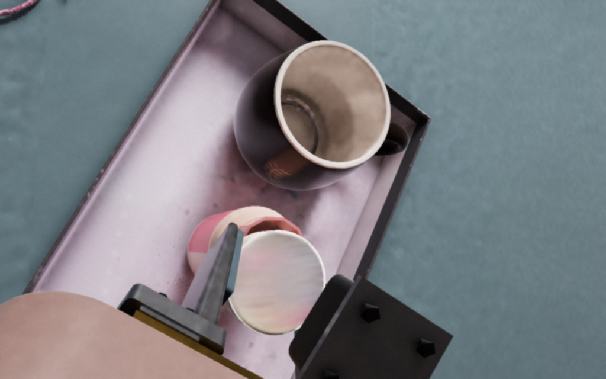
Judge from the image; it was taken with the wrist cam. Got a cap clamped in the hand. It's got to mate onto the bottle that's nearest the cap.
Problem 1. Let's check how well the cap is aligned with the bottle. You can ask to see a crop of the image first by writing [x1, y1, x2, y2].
[110, 129, 360, 379]
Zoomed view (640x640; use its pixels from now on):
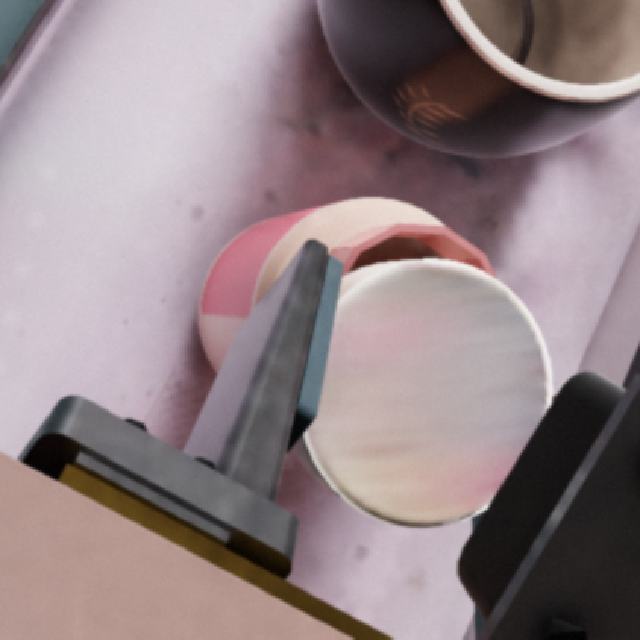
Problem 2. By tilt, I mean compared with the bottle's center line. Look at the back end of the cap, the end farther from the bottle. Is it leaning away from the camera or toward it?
Toward it
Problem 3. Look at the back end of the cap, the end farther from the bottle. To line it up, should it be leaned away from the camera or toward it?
Away
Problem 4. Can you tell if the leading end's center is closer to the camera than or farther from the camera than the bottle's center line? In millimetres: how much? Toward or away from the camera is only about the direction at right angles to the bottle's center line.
closer, 6 mm
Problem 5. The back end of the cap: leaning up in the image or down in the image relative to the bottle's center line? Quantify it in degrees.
down, 0.4°
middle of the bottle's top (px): (418, 320)
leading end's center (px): (398, 383)
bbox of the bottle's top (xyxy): [325, 224, 505, 418]
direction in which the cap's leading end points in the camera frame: [-0.37, 0.11, 0.92]
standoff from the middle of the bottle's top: 10 mm
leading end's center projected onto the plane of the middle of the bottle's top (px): (379, 379)
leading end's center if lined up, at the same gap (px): (438, 321)
